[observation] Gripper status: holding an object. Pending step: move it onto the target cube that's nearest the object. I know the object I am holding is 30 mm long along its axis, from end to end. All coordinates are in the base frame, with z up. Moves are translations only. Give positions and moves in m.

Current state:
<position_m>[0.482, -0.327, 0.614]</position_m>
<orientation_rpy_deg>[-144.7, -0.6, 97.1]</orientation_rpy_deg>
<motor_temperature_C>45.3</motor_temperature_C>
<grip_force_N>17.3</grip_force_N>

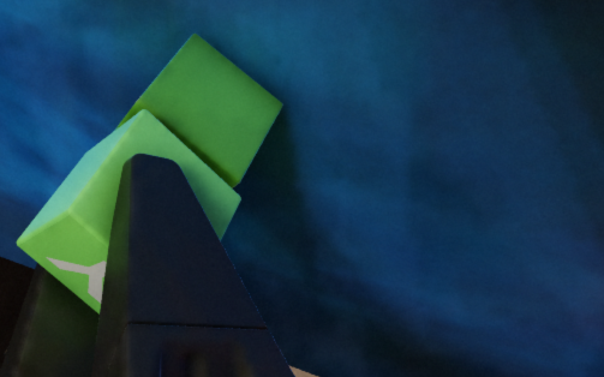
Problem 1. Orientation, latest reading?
[-144.7, -0.6, 97.1]
